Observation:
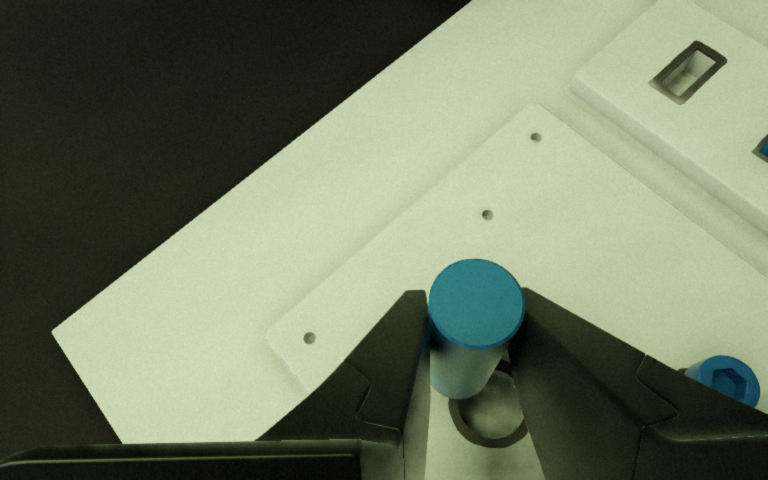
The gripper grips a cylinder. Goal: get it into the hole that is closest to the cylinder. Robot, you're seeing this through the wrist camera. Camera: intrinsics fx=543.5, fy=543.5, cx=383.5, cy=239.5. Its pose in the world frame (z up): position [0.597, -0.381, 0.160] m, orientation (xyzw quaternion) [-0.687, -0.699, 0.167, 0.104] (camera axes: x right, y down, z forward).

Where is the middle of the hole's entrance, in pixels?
[491, 402]

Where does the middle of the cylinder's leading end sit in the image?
[456, 366]

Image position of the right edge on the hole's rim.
[526, 402]

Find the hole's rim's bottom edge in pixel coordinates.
[494, 438]

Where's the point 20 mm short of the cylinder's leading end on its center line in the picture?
[463, 345]

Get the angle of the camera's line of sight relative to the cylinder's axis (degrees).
13.2°

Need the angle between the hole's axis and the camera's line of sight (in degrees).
8.1°

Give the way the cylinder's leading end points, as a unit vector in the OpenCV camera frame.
[0.05, 0.43, 0.90]

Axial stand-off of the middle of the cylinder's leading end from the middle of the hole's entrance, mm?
Can't tell exactly from nearly end-on: probably 0 to 12 mm. A side view would settle it.

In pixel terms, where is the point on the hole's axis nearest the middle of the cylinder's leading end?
[494, 399]

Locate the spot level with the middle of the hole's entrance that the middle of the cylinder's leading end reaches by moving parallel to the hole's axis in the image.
[455, 370]

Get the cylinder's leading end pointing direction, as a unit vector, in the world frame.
[0.06, -0.03, -1.00]

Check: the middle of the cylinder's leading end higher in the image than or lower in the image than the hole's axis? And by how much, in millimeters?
Higher, 8.1 mm

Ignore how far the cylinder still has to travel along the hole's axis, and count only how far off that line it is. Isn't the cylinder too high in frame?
Yes

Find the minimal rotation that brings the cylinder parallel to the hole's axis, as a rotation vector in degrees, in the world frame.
[2, 3, 0]

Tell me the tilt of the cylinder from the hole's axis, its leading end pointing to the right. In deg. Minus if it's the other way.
-1.7

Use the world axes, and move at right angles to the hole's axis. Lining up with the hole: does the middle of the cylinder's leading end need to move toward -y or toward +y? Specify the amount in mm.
+y, 8.9 mm

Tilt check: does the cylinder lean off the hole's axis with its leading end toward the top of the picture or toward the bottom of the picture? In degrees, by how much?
Down, 3.4°

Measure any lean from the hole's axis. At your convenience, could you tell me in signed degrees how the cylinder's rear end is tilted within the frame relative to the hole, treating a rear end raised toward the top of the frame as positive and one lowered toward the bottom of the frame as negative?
+3.4°
